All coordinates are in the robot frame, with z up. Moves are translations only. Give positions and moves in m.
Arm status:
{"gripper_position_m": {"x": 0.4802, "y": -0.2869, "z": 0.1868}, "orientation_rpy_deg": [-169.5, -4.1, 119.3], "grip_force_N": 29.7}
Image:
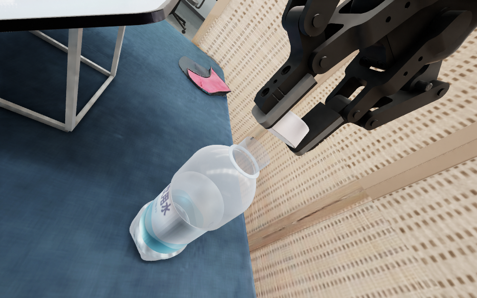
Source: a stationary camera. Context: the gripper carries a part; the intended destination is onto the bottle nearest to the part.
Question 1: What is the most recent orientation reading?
[-169.5, -4.1, 119.3]
